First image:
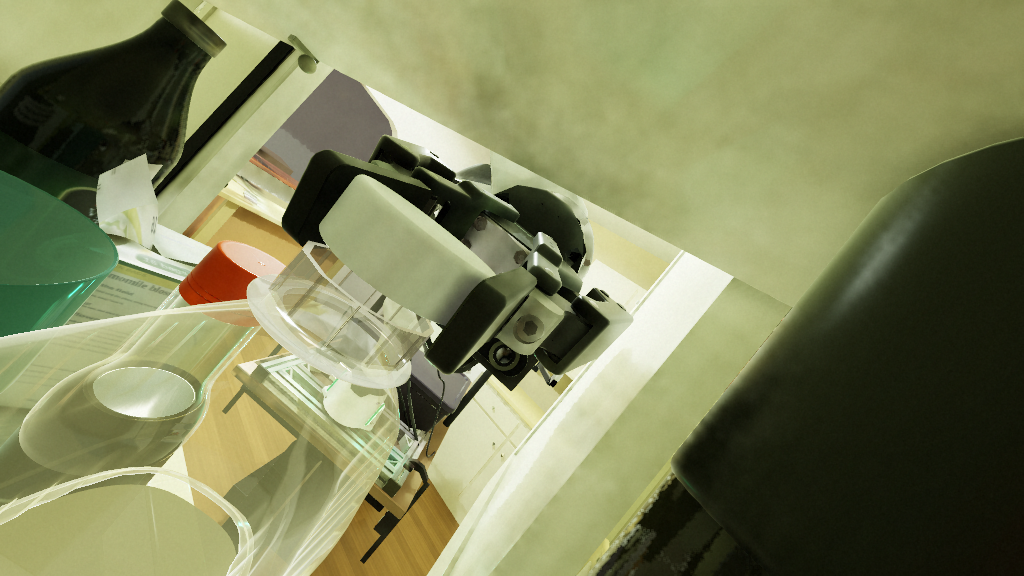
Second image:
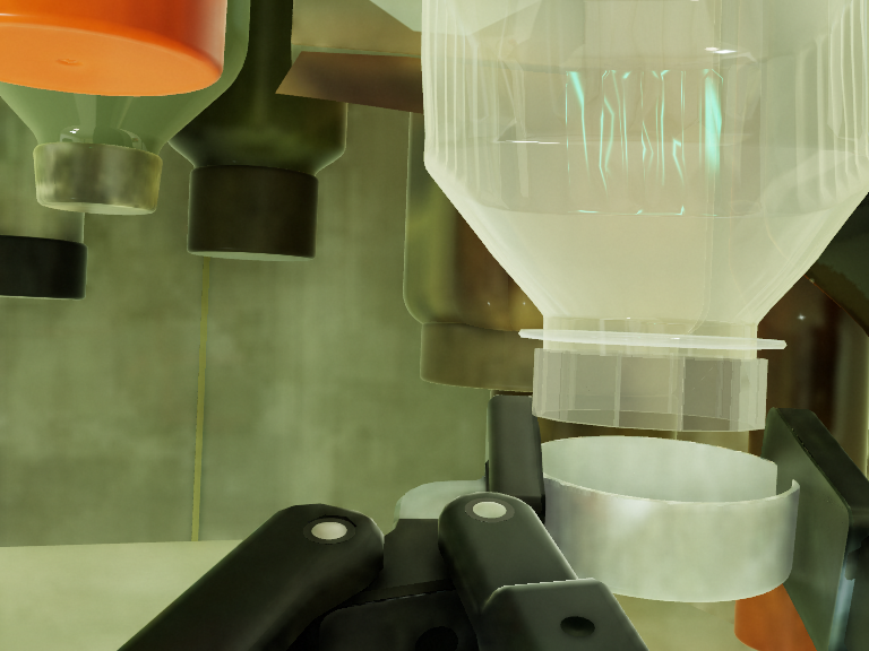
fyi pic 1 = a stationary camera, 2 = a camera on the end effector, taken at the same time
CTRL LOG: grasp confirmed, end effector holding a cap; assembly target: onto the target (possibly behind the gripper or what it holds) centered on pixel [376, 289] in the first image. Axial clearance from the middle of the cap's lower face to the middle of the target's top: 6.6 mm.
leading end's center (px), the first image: (403, 274)
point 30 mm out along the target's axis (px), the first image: (457, 195)
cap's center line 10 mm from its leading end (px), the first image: (428, 242)
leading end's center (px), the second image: (658, 465)
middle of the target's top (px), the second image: (645, 419)
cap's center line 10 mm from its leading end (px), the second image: (653, 530)
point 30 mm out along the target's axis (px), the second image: (636, 616)
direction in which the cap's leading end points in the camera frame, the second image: [0.04, -0.99, -0.11]
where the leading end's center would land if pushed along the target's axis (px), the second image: (660, 421)
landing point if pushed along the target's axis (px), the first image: (385, 294)

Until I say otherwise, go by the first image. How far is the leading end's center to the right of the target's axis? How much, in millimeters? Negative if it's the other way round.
2.5

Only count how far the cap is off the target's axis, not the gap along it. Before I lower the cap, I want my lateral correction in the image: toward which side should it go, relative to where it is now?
The left.

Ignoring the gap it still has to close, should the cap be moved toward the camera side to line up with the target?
Yes

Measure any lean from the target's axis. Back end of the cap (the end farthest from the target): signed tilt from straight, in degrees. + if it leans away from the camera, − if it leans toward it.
-6°

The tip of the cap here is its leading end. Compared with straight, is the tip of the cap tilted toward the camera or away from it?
The tip is tilted 6° away from the camera.

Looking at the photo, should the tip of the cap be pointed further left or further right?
It should be pointed further left.

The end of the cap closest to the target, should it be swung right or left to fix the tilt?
It should be swung left.
